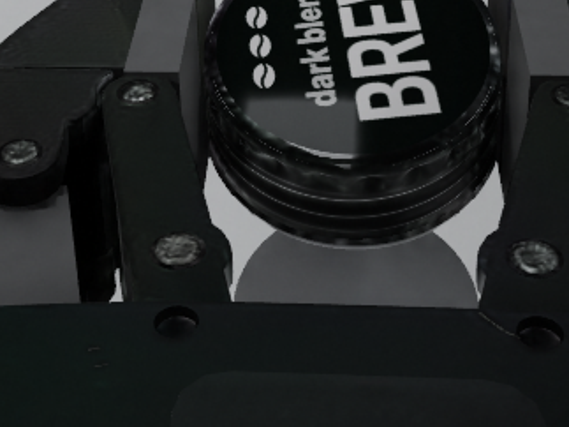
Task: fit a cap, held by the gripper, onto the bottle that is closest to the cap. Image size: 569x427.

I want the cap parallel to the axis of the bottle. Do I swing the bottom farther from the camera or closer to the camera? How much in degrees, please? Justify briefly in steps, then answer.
If it were straight, the cap would be seen about 40° from end-on
It's seen about 37° from end-on
Its back end leans 40 - 37 = 3° closer to the camera, so its bottom points farther from the camera
Answer: closer, 3 degrees

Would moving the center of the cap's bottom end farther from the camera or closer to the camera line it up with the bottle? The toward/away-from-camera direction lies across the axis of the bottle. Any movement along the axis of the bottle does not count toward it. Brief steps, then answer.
Bottom at [351, 130], bottle at [355, 307]
Gap along the axis ≈ 22.7 mm
Pushed straight on, it lands at [354, 233]
Its miss has a component of 74.0 px farther from the camera
Scale that way ≈ 6.09 px/mm
Offset = 74.0 / 6.09 = 12.2 mm
Answer: closer
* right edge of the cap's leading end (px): [496, 129]
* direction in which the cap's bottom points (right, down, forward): [0.08, 0.72, 0.69]
